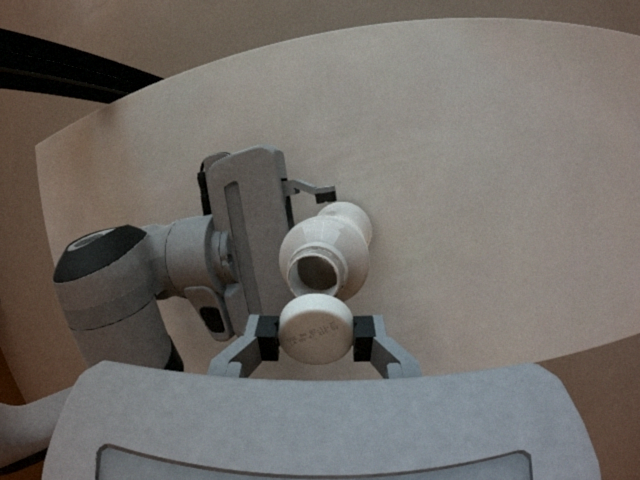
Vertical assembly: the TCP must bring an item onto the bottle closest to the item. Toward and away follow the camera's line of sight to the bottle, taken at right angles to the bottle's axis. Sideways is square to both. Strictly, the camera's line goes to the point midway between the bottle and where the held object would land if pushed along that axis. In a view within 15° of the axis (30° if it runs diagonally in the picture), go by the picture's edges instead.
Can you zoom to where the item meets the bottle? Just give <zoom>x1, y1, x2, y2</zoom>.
<zoom>240, 220, 430, 410</zoom>
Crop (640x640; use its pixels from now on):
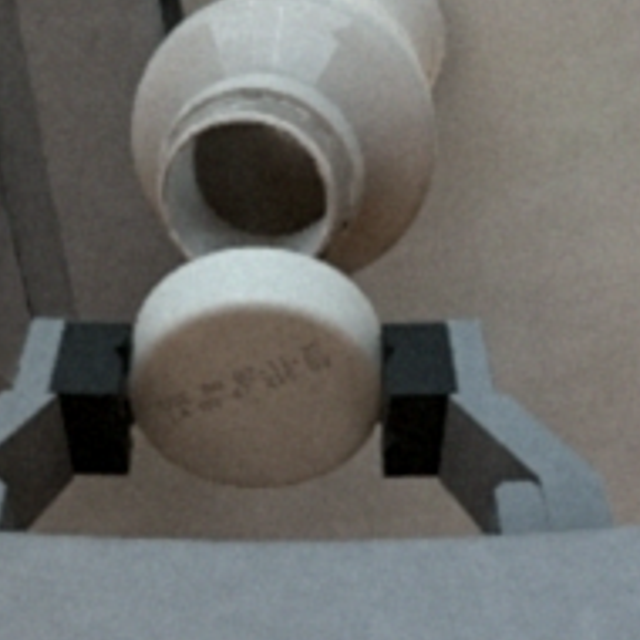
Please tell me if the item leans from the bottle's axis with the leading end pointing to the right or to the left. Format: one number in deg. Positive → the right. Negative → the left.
-13
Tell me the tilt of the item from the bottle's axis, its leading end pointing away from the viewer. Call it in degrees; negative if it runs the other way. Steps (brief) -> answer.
Leading end at (257, 349)
10 mm back along its center line: (256, 390)
If it were straight, that would be at (245, 379)
The difference has a component of 7.1 px away from the viewer
At about 5.81 px/mm, that's 7.1 / 5.81 = 1.2 mm
Its back end leans asin(1.2 / 10) = 7° that way, so its leading end points toward the viewer
Final answer: -7
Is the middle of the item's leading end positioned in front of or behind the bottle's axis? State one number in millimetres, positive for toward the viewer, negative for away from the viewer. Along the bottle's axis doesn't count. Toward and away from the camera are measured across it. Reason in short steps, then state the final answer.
Leading end at (257, 349), bottle at (245, 202)
Gap along the axis ≈ 33.0 mm
Pushed straight on, it lands at (290, 271)
Its miss has a component of 41.2 px away from the viewer
Scale that way ≈ 5.06 px/mm
Offset = 41.2 / 5.06 = 8.1 mm
Final answer: -8.1
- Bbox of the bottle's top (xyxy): [156, 114, 336, 287]
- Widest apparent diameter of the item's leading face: 247 px
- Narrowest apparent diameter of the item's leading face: 192 px
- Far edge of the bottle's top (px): (208, 277)
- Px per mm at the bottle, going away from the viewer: 5.1
